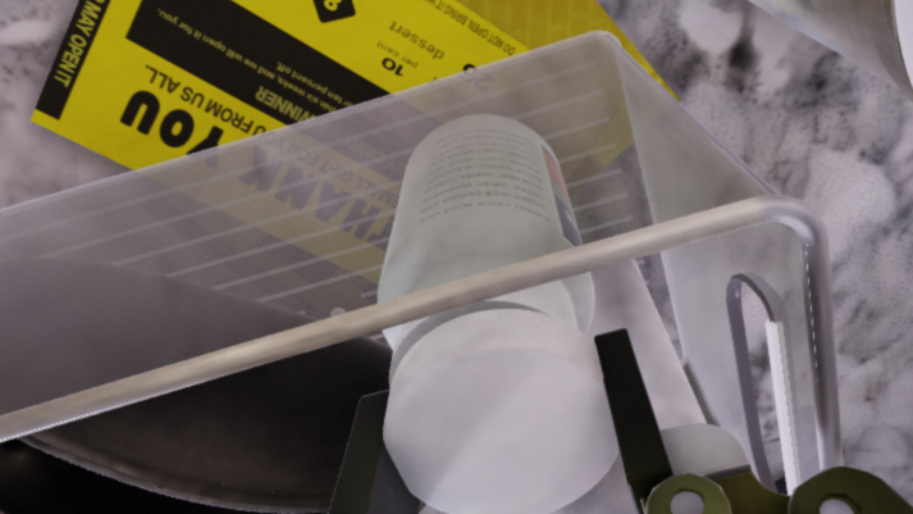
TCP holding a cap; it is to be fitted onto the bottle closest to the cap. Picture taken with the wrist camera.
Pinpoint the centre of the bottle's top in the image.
x=489, y=382
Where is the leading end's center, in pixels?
x=503, y=400
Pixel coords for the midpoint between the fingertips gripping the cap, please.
x=506, y=388
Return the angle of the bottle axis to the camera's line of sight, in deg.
42°
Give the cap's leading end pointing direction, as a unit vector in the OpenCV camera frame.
[-0.08, -0.43, 0.90]
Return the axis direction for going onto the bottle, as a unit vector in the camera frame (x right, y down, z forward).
[-0.08, -0.44, 0.90]
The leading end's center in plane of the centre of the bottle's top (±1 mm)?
yes
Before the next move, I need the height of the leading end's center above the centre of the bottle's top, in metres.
0.001 m
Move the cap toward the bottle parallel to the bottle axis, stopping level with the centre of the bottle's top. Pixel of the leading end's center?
x=503, y=398
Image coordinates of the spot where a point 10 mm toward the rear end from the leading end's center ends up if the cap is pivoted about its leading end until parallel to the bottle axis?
x=505, y=437
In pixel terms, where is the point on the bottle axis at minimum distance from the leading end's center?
x=489, y=384
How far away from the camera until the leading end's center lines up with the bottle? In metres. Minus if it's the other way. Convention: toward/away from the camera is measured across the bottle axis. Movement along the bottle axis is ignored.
-0.004
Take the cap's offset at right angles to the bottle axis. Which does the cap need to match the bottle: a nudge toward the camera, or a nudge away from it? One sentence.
It needs a nudge toward the camera.
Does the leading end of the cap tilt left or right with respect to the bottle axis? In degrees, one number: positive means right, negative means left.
0
